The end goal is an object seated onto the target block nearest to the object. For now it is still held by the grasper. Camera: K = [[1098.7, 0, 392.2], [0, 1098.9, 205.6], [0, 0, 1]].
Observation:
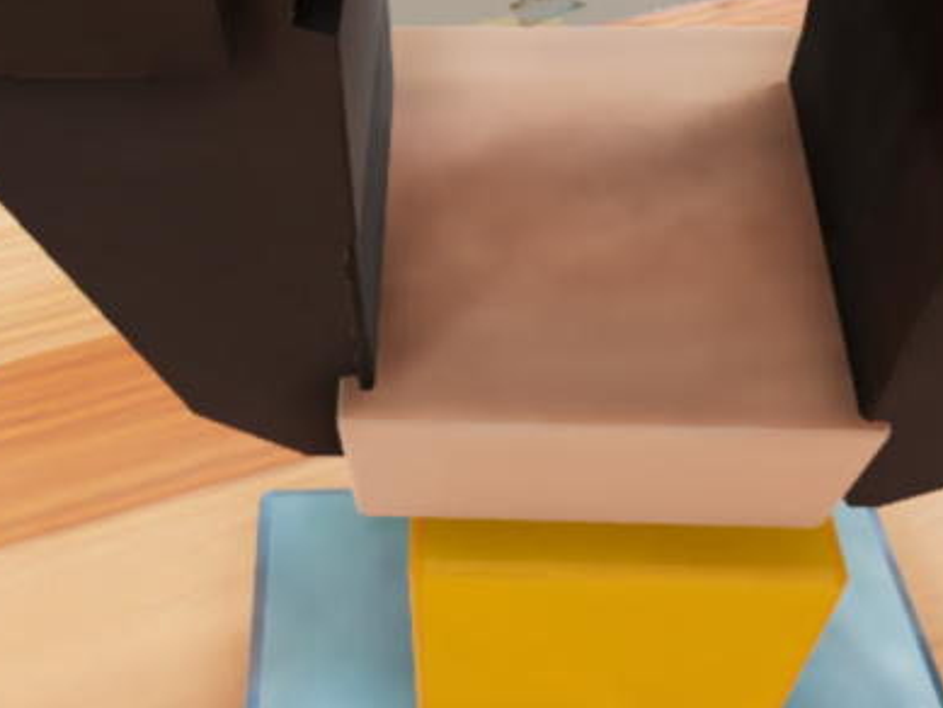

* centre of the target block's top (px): (606, 389)
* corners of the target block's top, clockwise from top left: (417, 245), (763, 247), (858, 583), (403, 572)
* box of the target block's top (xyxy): [403, 245, 858, 583]
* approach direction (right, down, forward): [0.04, 0.73, 0.68]
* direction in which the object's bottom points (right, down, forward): [0.05, 0.58, 0.81]
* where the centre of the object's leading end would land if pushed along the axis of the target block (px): (570, 366)
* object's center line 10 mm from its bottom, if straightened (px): (587, 219)

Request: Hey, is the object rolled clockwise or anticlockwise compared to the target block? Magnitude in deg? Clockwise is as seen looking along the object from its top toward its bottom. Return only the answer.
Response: 1° clockwise

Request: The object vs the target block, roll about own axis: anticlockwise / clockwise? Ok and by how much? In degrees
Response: 1° clockwise

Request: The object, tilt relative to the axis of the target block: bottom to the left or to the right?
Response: left

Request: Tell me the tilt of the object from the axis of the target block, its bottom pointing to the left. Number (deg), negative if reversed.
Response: 2

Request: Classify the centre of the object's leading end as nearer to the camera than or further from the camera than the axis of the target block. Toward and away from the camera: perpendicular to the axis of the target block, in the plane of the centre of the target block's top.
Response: further

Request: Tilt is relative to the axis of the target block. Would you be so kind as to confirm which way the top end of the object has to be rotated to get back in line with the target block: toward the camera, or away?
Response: Away

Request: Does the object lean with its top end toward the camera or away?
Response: toward

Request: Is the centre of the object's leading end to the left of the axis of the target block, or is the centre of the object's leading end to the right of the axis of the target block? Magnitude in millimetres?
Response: 3 mm left

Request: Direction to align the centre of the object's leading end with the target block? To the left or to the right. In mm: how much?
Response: 3 mm right

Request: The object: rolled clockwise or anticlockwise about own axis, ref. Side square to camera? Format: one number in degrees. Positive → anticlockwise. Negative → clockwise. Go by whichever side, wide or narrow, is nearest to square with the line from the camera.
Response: 11
